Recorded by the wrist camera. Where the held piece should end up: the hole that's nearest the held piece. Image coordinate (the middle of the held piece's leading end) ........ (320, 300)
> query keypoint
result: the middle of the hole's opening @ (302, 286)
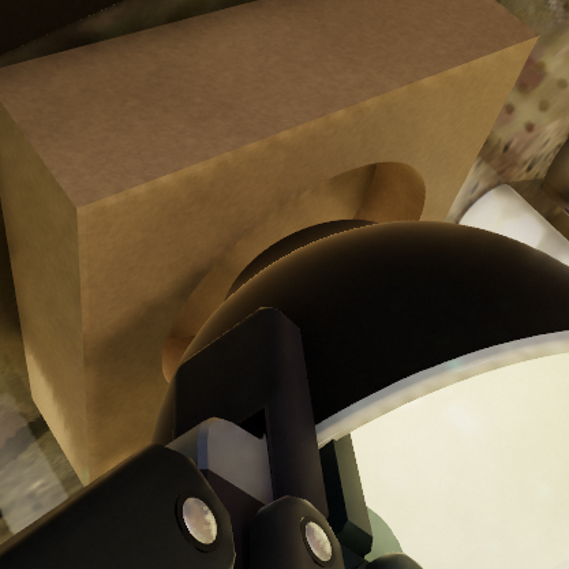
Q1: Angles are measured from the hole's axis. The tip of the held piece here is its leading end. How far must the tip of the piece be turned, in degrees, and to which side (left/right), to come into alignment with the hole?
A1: 10 degrees, left

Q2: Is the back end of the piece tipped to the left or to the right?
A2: left

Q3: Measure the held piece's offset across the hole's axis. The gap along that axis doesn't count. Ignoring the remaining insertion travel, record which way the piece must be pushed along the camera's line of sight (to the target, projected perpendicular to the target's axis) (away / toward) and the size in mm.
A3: Away, 21.3 mm

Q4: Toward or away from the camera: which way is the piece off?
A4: Toward the camera

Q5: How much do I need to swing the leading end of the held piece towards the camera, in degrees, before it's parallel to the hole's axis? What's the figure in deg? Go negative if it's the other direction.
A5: 19

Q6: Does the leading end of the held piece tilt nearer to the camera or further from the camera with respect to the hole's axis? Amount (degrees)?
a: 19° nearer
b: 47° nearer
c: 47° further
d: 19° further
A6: d
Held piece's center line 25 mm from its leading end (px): (359, 377)
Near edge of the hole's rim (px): (253, 228)
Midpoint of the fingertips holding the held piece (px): (251, 357)
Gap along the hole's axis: 14.9 mm
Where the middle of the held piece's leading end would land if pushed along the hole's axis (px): (285, 258)
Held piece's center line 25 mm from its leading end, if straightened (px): (385, 377)
